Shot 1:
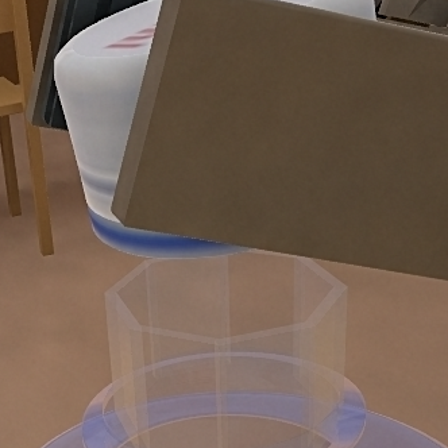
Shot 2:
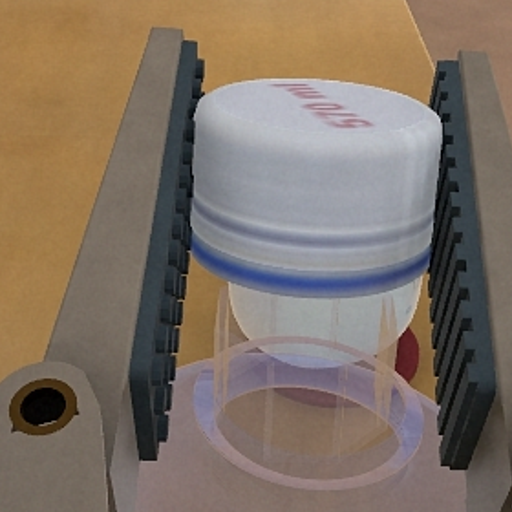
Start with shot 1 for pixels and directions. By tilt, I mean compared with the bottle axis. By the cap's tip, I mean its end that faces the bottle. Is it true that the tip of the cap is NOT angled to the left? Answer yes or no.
yes
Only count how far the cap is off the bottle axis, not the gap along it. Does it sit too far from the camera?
Yes.
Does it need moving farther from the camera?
No.
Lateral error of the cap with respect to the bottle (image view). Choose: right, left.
Right
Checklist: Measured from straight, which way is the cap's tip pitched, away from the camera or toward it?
The tip is pitched 3° away from the camera.
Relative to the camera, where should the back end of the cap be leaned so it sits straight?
Away from the camera
